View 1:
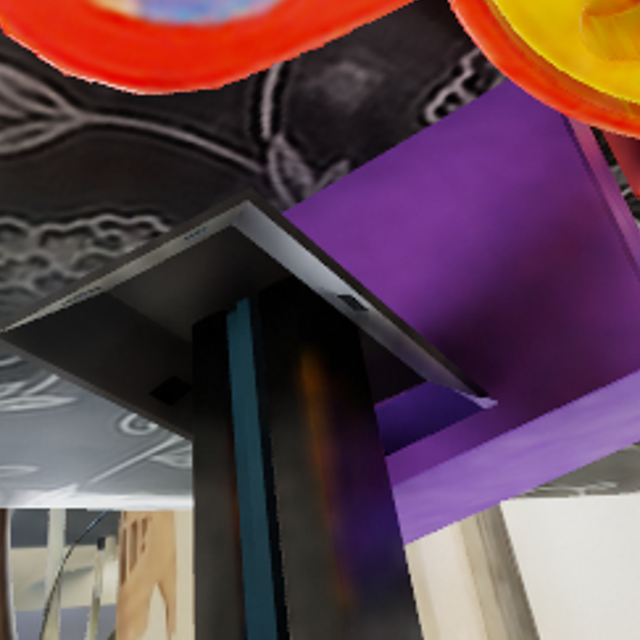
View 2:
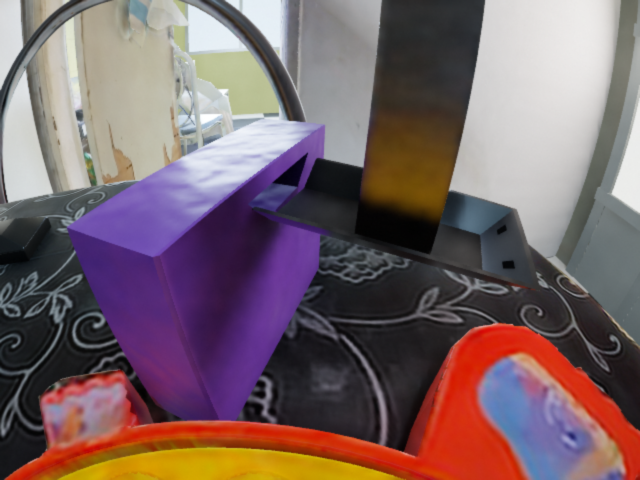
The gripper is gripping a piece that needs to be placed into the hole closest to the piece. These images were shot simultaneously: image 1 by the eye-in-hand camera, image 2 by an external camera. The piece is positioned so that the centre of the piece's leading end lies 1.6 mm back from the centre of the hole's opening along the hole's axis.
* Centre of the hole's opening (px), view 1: [389, 428]
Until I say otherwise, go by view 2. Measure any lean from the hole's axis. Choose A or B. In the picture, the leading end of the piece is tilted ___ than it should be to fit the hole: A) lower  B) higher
B
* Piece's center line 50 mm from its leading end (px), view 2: [464, 237]
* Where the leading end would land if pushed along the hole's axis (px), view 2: [284, 190]
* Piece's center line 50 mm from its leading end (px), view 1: [196, 296]
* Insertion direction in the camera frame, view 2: [-0.95, -0.20, 0.23]
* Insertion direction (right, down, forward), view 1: [0.51, 0.50, 0.70]
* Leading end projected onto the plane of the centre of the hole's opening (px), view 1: [384, 422]
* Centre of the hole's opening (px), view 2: [283, 187]
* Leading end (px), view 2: [289, 191]
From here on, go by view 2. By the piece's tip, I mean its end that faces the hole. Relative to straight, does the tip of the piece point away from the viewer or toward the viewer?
away
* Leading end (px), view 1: [379, 420]
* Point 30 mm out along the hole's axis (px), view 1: [282, 376]
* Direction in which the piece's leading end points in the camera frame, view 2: [-0.93, -0.27, 0.27]
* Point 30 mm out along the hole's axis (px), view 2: [389, 205]
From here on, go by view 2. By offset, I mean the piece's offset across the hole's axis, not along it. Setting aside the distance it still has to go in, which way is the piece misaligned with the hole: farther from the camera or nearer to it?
Farther
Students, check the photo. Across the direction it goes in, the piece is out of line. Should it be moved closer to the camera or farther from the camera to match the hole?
Closer
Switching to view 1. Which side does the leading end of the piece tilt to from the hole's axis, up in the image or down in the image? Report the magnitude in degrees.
Down, 4°
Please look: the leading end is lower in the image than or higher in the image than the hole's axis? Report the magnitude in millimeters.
Higher, 1 mm
